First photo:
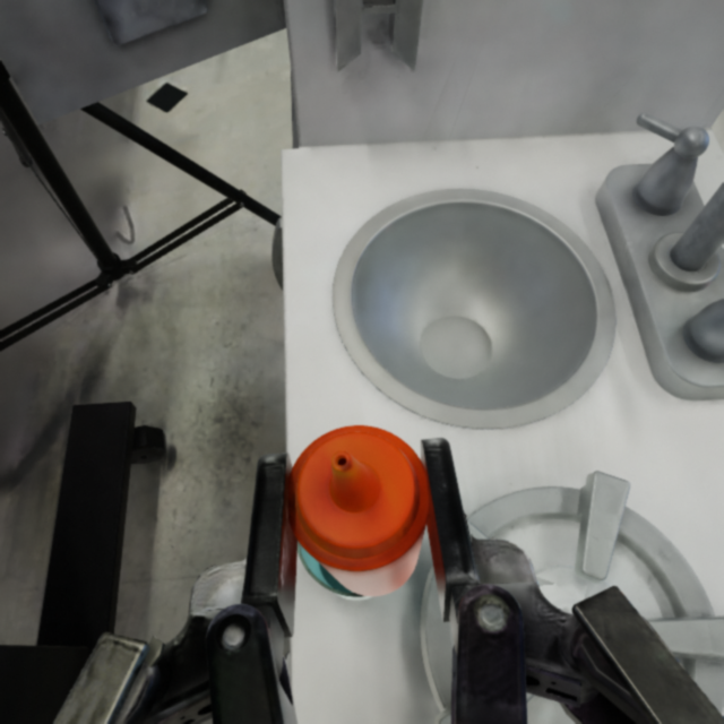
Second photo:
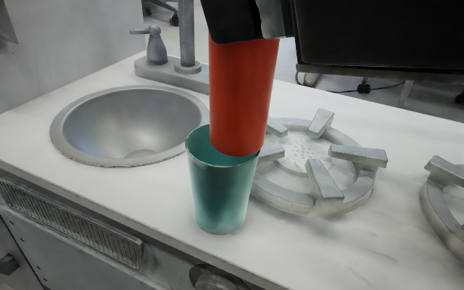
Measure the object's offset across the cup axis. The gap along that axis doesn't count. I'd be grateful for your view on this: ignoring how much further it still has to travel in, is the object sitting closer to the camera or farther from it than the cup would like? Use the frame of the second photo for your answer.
farther
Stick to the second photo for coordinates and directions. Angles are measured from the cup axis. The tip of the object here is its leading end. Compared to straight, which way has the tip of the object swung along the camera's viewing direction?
Away from the camera
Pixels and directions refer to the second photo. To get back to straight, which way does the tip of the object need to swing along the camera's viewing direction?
Toward the camera
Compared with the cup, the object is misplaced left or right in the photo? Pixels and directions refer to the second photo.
Right
